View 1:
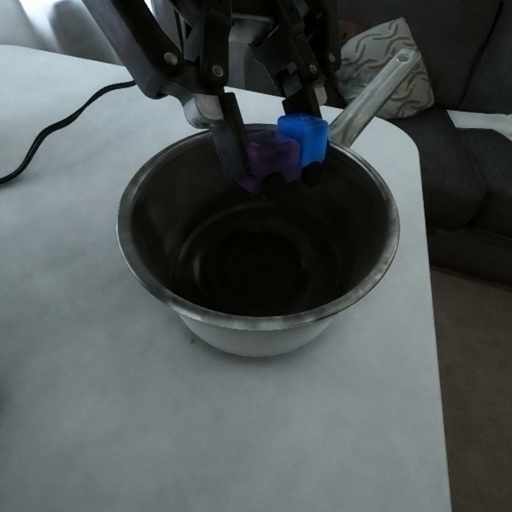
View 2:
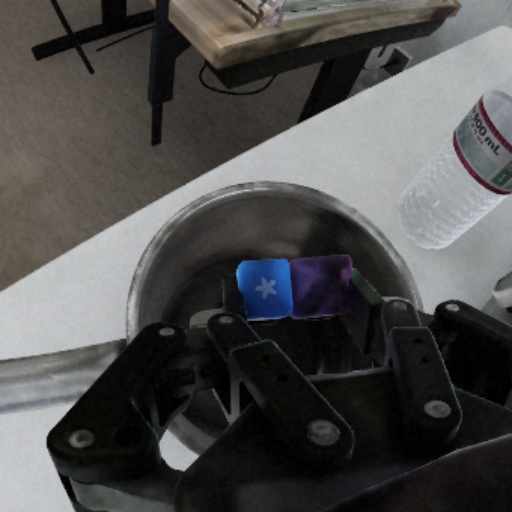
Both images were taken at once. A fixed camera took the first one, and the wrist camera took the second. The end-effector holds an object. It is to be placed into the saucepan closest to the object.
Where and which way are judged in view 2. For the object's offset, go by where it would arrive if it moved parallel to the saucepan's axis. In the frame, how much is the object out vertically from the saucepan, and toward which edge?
8.3 mm, toward the top edge

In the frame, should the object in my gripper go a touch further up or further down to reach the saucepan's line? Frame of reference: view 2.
down

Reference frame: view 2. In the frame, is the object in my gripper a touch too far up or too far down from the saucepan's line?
up

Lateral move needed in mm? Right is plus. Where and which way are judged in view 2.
6.2 mm

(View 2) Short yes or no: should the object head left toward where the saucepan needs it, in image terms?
No

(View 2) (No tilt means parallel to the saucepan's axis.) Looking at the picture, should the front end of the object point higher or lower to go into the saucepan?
lower

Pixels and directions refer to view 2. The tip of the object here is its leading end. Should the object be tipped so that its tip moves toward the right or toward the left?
Its tip should move toward the left.

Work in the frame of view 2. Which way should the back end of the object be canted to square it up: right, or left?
It should be canted right.
